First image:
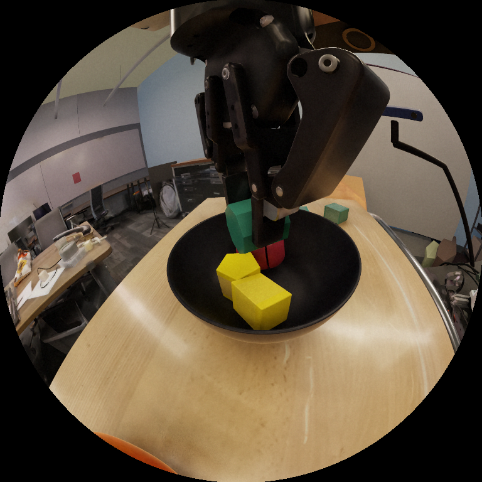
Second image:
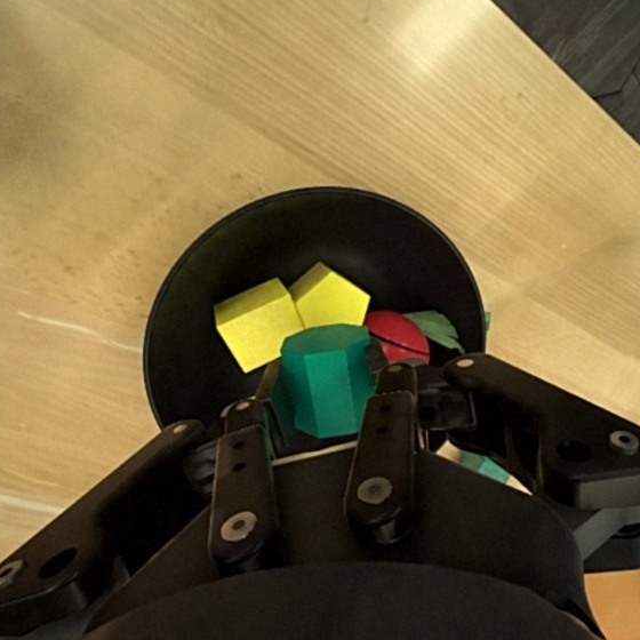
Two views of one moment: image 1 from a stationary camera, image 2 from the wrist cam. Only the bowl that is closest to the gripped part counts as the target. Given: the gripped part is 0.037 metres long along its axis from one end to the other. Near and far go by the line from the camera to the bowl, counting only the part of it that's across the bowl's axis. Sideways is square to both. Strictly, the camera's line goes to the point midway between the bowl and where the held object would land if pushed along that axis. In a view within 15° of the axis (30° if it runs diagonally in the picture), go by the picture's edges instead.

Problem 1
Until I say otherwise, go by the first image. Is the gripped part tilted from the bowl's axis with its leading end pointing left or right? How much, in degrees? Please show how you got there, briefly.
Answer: Leading end at (256, 240)
10 mm back along its center line: (256, 231)
If it were straight, that would be at (255, 230)
The difference has a component of 0.6 px right
At about 1.23 px/mm, that's 0.6 / 1.23 = 0.5 mm
Its tail end leans asin(0.5 / 10) = 3° that way, so its leading end points left
Final answer: Left, 3°

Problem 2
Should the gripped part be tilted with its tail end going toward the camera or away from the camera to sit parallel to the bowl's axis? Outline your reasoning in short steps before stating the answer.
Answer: Leading end at (256, 240)
10 mm back along its center line: (256, 231)
If it were straight, that would be at (255, 230)
The difference has a component of 1.2 px toward the camera
At about 0.61 px/mm, that's 1.2 / 0.61 = 2.0 mm
Its tail end leans asin(2.0 / 10) = 12° that way, so its leading end points away from the camera
Final answer: Away

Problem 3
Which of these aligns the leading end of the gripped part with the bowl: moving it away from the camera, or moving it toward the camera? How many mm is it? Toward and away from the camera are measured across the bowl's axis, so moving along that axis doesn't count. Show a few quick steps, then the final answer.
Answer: The first image: leading end at (256, 240), bowl at (263, 242)
The second image: leading end at (331, 361), bowl at (333, 370)
Let g be the gap along the axis, d the offset away from the first image's camera, and s the offset to the right in the first image
s ≈ -6.1 mm
In the first image it looks 1.4 mm out along the axis: 0.84 g + 0.55 d + 0.01 s = 1.4
In the second image it looks 1.3 mm across the axis (right is positive): 0.74 d - 0.67 s = 1.3
Solving: g = 4.2 mm, d = -3.8 mm
Final answer: Away, 3.8 mm

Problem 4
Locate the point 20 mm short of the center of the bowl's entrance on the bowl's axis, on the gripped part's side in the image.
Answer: (262, 221)

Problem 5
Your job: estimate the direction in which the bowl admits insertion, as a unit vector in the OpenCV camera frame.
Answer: [0.10, 0.84, 0.53]

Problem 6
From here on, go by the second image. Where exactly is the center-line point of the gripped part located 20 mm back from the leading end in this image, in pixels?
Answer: (331, 378)

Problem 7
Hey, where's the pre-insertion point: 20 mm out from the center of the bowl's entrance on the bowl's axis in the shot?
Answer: (342, 387)

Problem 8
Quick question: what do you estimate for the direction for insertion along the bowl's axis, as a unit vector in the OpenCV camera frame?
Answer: [-0.26, -0.34, 0.90]

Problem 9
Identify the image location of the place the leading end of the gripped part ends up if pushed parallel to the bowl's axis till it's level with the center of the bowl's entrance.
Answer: (329, 358)

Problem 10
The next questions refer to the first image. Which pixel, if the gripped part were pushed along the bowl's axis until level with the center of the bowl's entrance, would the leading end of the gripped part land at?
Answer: (256, 245)

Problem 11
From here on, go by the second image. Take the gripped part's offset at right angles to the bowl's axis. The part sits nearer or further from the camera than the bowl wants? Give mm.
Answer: Nearer, 7.0 mm.
